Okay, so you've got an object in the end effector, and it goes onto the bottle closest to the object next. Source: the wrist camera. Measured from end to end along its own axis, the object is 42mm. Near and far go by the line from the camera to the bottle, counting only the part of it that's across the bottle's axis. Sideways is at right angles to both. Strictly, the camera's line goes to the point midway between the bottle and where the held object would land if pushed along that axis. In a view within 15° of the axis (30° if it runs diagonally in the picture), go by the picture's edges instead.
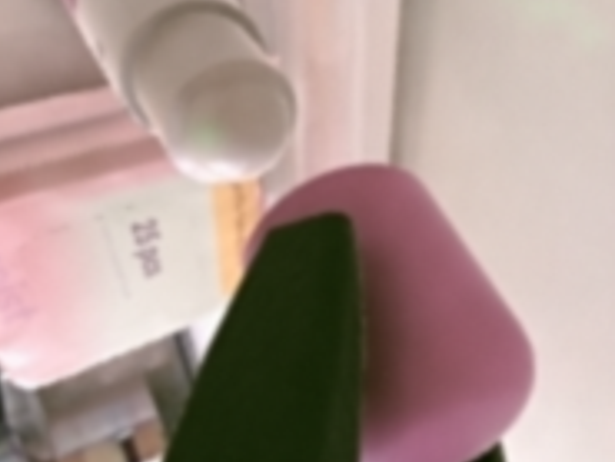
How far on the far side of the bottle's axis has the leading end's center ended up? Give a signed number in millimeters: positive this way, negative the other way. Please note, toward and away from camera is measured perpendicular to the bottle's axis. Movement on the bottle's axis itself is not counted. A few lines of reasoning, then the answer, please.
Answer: Leading end at [341, 245], bottle at [254, 153]
Gap along the axis ≈ 31.5 mm
Pushed straight on, it lands at [270, 151]
Its miss has a component of 8.1 px to the far side
Scale that way ≈ 3.75 px/mm
Offset = 8.1 / 3.75 = 2.2 mm
Final answer: 2.2

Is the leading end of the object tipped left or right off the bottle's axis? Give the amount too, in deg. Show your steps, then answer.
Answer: Leading end at [341, 245]
30 mm back along its center line: [413, 380]
If it were straight, that would be at [433, 368]
The difference has a component of 22.8 px left
At about 6.59 px/mm, that's 22.8 / 6.59 = 3.5 mm
Its rear end leans asin(3.5 / 30) = 7° that way, so its leading end points right
Final answer: 7° right

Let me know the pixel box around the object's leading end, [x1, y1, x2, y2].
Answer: [241, 162, 433, 313]

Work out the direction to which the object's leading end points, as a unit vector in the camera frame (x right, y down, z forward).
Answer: [-0.37, -0.70, 0.61]

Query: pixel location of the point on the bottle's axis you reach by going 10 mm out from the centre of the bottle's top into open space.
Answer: [273, 181]

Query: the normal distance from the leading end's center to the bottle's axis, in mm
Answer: 3.7
